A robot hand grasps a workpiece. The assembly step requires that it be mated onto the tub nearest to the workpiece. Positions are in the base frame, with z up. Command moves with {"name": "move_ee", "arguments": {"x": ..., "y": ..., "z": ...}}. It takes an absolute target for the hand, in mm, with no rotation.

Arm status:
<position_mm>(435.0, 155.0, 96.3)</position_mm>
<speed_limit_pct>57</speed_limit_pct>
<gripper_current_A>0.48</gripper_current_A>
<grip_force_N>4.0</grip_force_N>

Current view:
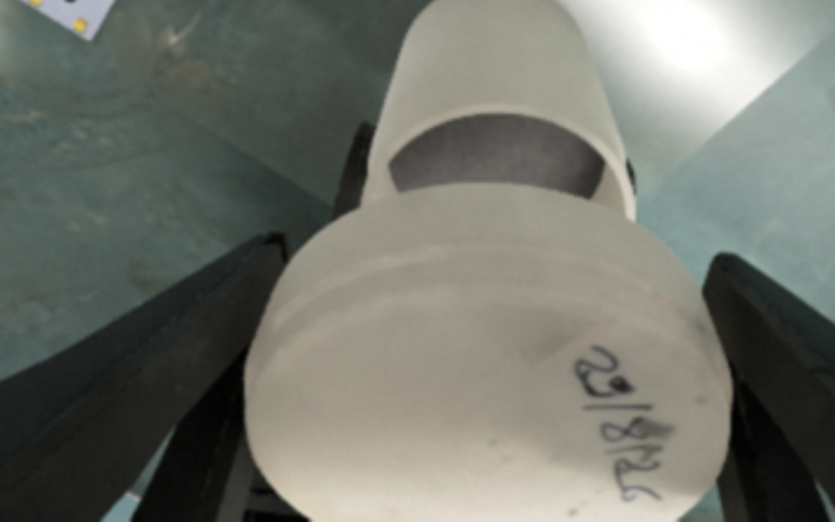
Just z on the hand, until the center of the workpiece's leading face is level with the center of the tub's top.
{"name": "move_ee", "arguments": {"x": 435.0, "y": 155.0, "z": 64.4}}
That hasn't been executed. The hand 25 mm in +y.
{"name": "move_ee", "arguments": {"x": 435.0, "y": 180.0, "z": 96.3}}
